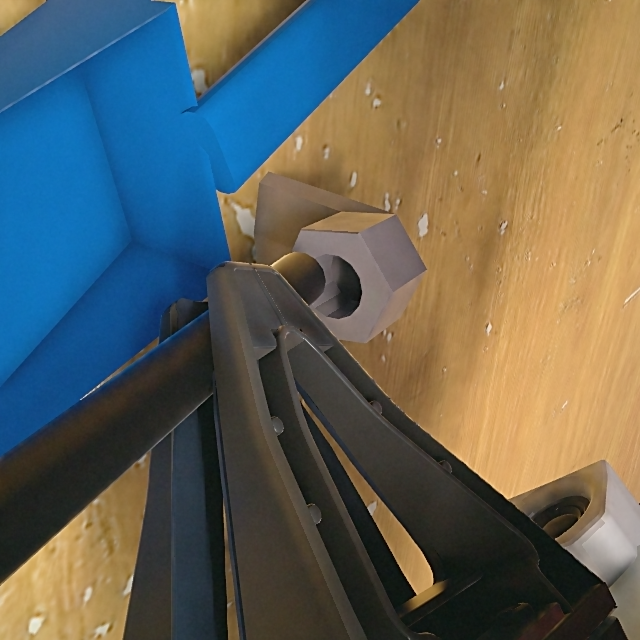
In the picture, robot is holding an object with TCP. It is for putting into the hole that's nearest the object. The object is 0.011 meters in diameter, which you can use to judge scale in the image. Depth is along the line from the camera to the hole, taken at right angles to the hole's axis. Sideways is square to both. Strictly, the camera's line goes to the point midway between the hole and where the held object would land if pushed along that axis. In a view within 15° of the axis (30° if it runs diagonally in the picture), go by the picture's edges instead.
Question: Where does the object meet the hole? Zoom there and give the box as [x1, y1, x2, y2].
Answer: [220, 200, 410, 390]
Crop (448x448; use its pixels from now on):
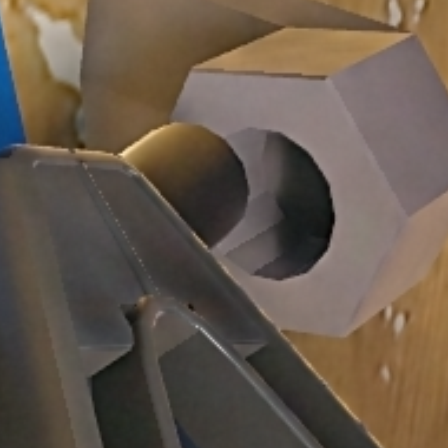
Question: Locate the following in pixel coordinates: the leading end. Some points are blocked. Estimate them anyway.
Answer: [195, 179]
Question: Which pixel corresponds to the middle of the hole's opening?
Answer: [264, 205]
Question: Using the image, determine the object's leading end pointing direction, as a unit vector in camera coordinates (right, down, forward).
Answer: [0.38, -0.37, 0.85]
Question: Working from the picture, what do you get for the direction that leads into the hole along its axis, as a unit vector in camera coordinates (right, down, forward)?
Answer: [0.52, -0.32, 0.79]
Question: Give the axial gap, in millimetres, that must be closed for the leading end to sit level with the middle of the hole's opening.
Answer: 12.3 mm
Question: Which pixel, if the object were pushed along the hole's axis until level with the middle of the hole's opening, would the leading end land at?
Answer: [267, 142]
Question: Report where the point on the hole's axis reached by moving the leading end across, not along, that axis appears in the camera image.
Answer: [194, 245]
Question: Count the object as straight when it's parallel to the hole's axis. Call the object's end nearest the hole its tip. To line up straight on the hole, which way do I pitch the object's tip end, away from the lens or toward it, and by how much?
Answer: Toward the lens, 6°
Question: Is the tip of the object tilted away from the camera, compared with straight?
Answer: Yes
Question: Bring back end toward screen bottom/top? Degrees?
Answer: Toward screen top, 6°
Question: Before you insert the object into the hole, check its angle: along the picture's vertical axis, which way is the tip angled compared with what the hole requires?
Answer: Up
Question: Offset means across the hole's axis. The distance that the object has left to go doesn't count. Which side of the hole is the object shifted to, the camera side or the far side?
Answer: The camera side, 3.6 mm.
